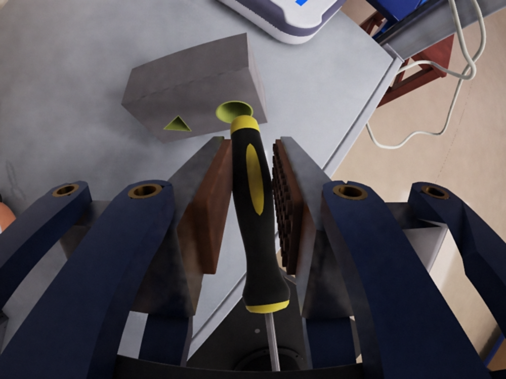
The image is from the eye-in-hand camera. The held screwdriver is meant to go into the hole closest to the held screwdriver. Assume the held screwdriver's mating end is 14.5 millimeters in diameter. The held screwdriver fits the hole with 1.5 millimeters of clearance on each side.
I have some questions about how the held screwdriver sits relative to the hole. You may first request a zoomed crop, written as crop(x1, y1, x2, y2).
crop(150, 50, 330, 230)
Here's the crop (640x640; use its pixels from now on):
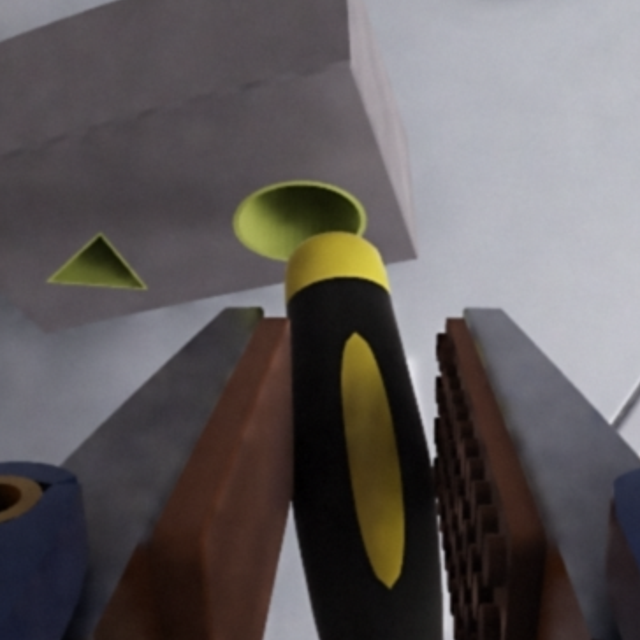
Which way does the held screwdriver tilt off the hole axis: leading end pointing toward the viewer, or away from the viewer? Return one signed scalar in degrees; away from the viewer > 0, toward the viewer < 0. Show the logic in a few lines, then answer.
If it were straight, the held screwdriver would be seen about 54° from end-on
It's seen about 53° from end-on
Its tail end leans 54 - 53 = 1° toward the viewer, so its leading end points away from the viewer
So: 1
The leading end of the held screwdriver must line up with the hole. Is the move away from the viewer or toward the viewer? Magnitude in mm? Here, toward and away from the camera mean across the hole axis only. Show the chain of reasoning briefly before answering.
Leading end at (331,249), hole at (299,223)
Gap along the axis ≈ 9.1 mm
Pushed straight in, it lands at (329,198)
Its miss has a component of 24.7 px toward the viewer
Scale that way ≈ 4.32 px/mm
Offset = 24.7 / 4.32 = 5.7 mm
So: 5.7 mm away
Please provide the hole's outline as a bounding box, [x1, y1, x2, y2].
[239, 185, 360, 258]
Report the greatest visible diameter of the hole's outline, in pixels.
121
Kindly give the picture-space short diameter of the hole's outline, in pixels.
73
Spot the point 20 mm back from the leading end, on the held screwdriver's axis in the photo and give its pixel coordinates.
(348,379)
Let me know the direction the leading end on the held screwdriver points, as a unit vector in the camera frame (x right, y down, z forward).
[-0.12, -0.93, 0.35]
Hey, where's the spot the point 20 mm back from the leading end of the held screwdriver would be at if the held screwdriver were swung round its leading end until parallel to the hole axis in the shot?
(336,380)
